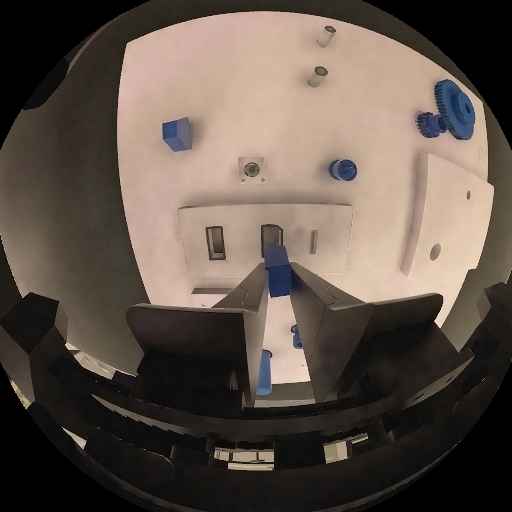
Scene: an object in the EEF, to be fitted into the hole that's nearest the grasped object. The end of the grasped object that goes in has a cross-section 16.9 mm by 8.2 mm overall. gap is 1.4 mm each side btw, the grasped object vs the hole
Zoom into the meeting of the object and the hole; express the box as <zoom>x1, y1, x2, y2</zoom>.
<zoom>220, 210, 320, 310</zoom>
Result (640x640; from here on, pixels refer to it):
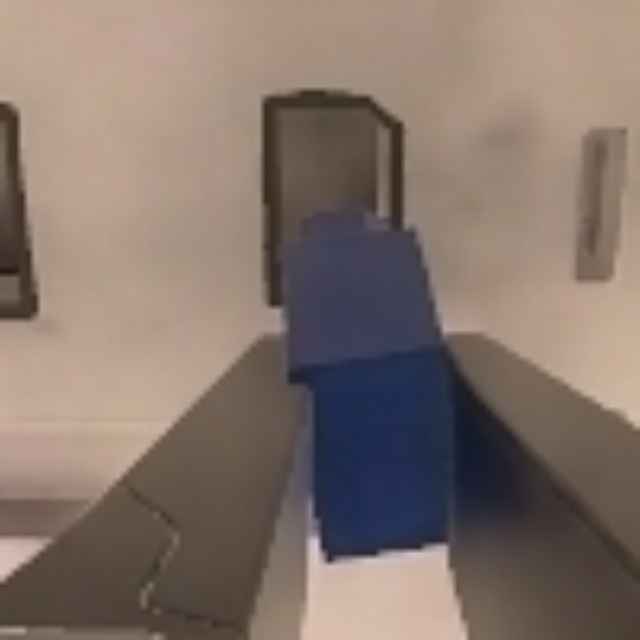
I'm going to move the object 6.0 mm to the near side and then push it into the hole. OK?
Not yet. Tilt the object's rear end 9° to the near side, pivoting on its leading end. Roll it 9° clockwise, as seen from its rear end. Then make that move, and slide it straight in.
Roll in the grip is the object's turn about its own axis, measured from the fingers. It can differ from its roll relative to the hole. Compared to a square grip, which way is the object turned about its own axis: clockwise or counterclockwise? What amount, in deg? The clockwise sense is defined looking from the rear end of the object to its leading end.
9° counterclockwise
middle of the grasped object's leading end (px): [354, 284]
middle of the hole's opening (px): [333, 202]
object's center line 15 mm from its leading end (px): [369, 377]
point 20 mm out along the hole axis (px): [348, 282]
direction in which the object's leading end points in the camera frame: [0.00, -0.55, 0.84]
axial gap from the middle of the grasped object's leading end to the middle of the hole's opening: 7.2 mm
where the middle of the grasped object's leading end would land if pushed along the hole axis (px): [349, 255]
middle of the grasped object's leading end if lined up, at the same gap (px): [338, 228]
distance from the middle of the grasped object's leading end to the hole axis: 6.0 mm
